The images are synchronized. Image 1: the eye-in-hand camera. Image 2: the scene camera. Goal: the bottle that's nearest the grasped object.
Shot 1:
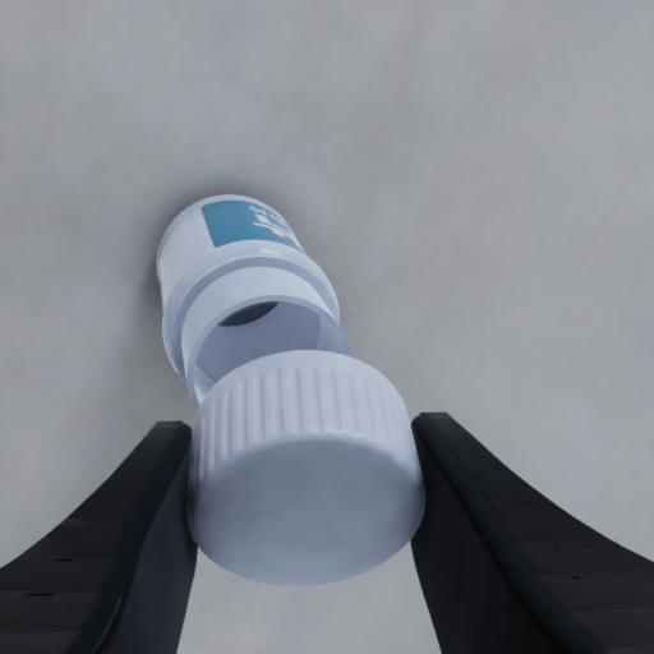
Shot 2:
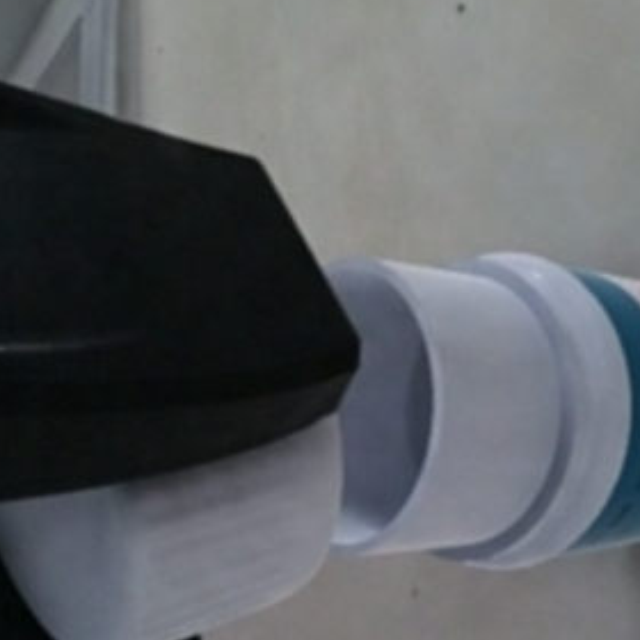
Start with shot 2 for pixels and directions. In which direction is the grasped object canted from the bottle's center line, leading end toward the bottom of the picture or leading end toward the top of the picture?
up
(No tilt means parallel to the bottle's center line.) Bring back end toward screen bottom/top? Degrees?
Toward screen top, 16°
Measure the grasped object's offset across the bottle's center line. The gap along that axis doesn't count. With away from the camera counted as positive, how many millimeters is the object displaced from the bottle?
-4 mm
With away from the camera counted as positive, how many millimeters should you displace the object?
4 mm
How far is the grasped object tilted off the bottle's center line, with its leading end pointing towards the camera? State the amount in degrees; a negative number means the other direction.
-3
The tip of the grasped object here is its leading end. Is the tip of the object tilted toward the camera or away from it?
away
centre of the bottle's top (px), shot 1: [271, 373]
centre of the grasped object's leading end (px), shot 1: [300, 432]
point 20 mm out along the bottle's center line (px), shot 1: [292, 427]
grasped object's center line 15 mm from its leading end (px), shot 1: [307, 503]
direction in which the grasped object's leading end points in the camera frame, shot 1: [-0.09, -0.60, 0.80]
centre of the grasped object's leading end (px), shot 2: [209, 408]
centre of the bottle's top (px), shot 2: [338, 405]
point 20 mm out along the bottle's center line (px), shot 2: [160, 394]
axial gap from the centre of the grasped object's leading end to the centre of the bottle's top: 17 mm
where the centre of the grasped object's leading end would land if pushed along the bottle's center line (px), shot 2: [360, 415]
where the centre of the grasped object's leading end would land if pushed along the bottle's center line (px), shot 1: [282, 386]
